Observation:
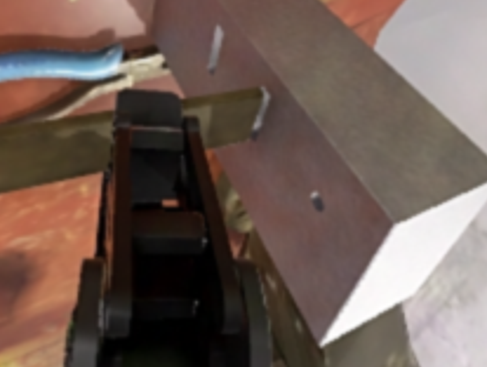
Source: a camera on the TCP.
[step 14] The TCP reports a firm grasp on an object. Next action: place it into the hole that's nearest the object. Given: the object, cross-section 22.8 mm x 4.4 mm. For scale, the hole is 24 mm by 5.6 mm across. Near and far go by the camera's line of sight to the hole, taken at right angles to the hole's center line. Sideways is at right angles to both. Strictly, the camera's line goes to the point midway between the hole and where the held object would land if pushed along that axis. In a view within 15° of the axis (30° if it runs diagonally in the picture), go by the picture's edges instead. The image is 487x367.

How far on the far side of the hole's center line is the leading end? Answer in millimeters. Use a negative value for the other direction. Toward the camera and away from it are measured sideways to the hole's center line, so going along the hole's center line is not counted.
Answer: -3.5

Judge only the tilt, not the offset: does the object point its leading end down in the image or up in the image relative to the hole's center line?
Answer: down

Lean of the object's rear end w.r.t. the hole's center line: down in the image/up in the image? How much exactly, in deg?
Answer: up, 4°

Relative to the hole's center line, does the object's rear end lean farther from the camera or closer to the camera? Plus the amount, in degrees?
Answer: closer, 2°

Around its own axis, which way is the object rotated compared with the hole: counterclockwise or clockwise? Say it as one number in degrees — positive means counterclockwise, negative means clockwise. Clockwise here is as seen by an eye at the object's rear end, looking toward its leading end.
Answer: 0

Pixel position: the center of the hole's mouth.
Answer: (258, 114)

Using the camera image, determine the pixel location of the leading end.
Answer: (254, 114)

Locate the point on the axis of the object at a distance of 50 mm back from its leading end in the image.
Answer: (109, 141)

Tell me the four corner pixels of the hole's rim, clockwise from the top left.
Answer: (261, 84), (269, 95), (255, 143), (247, 131)

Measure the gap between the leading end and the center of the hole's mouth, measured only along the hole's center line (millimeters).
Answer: 3.1 mm

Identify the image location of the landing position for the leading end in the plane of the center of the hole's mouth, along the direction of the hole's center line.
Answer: (262, 112)

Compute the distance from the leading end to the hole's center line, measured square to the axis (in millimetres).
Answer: 3.5 mm
